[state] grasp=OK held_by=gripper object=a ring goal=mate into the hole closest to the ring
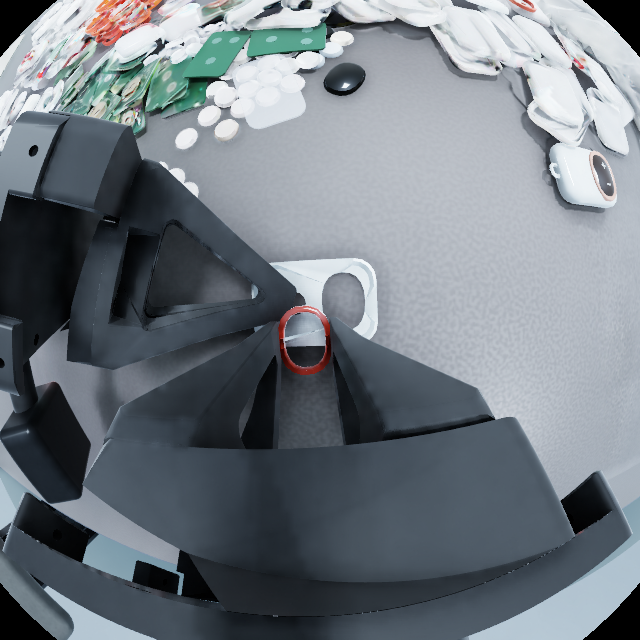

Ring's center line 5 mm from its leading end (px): [304, 341]
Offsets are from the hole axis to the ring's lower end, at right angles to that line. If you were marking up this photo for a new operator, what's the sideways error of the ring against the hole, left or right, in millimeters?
Left, 3.2 mm
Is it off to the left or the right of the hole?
left
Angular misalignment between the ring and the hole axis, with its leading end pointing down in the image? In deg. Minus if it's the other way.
-1
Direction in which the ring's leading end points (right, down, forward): [-0.02, -0.10, 0.99]
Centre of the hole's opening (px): [313, 303]
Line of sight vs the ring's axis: 10 degrees
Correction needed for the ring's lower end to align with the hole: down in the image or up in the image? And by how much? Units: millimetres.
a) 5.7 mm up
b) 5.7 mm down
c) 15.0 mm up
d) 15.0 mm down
c
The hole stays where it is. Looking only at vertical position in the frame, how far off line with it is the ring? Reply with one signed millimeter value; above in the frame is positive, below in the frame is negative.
-15.0 mm
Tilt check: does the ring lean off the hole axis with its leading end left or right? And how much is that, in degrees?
5 degrees left
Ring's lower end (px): [305, 339]
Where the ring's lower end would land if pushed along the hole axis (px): [305, 338]
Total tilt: 5 degrees
